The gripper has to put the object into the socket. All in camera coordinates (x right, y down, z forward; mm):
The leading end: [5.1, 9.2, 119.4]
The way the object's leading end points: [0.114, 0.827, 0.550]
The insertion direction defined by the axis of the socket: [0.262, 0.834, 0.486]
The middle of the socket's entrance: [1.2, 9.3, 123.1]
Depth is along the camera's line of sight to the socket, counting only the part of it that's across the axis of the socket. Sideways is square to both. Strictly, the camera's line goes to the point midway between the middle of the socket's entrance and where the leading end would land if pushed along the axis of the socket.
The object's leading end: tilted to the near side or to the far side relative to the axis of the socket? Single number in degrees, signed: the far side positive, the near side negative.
+5

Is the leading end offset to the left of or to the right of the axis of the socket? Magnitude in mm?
3.7 mm right

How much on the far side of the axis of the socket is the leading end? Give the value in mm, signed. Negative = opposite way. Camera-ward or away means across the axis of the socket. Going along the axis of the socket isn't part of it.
-3.8

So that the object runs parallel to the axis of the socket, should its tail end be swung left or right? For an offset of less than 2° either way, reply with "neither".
left
